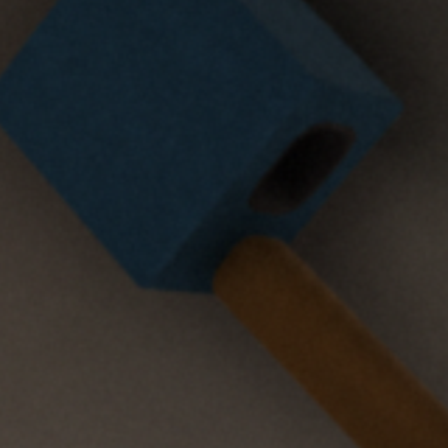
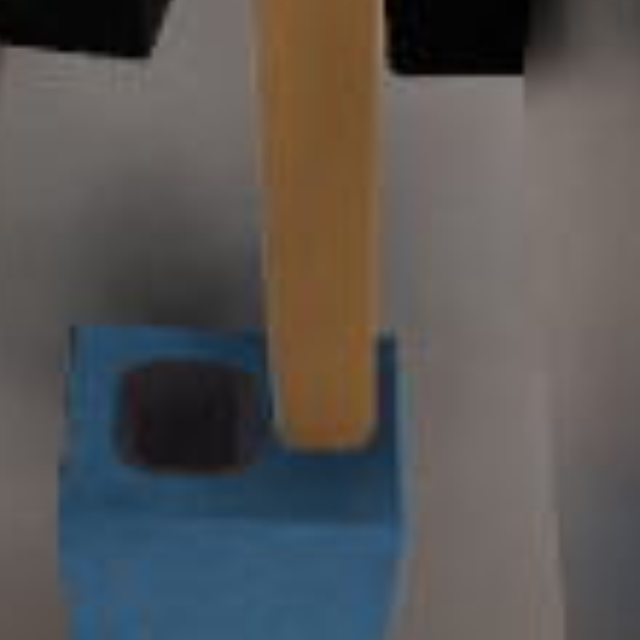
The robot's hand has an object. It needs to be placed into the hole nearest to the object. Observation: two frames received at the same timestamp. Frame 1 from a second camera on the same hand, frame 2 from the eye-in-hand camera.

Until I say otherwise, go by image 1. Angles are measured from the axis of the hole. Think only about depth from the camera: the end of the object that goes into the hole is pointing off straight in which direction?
Away from the camera
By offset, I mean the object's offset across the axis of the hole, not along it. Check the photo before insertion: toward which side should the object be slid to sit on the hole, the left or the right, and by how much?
The right, 9 mm
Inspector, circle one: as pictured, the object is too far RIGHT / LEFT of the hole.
Left
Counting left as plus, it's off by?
9 mm
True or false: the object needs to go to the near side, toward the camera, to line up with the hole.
True
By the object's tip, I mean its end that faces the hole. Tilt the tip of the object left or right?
Right
